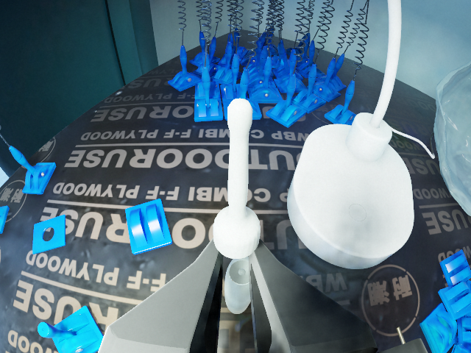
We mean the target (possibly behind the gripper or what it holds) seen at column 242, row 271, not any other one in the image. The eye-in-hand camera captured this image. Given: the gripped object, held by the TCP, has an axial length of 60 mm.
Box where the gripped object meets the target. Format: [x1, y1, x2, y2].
[190, 200, 290, 300]
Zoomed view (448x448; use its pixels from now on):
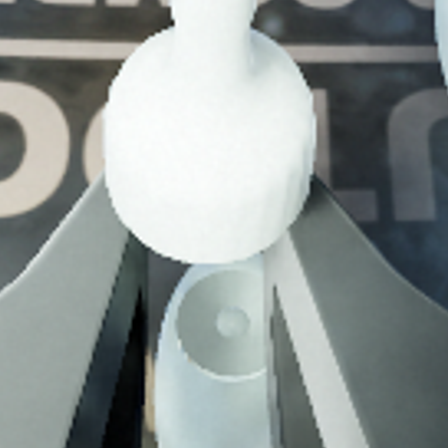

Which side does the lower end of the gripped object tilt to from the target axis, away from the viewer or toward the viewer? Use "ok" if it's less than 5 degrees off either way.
ok

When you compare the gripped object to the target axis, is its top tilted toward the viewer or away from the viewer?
away

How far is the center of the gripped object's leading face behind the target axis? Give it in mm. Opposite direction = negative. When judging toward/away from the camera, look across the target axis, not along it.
3
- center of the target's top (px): (233, 318)
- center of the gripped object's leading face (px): (208, 170)
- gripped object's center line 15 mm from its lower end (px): (210, 85)
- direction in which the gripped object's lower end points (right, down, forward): [-0.01, 0.65, 0.76]
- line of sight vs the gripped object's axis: 26 degrees
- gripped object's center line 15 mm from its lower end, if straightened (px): (213, 90)
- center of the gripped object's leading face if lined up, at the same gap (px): (253, 207)
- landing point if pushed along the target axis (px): (199, 290)
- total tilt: 2 degrees
